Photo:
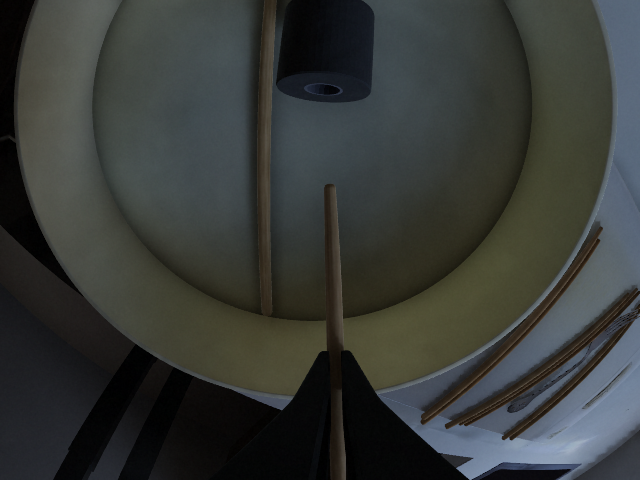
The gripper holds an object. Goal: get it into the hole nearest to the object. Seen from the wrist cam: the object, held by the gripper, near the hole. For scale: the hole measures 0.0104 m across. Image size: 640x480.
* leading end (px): [329, 183]
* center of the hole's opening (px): [323, 89]
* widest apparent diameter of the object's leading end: 12 px
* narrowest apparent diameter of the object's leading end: 1 px
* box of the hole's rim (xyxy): [306, 84, 340, 94]
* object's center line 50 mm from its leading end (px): [334, 333]
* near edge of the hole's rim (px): [323, 84]
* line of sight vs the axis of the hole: 72 deg
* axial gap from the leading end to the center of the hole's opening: 29.7 mm
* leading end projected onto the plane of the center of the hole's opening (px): [336, 92]
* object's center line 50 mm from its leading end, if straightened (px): [317, 330]

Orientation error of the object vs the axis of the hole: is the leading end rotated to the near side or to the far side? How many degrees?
far side, 3 deg

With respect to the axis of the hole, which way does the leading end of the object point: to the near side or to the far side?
far side

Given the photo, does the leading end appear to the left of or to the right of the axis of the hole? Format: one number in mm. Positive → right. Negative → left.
4.3

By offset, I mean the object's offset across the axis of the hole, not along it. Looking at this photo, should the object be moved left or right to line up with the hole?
It should be moved left.
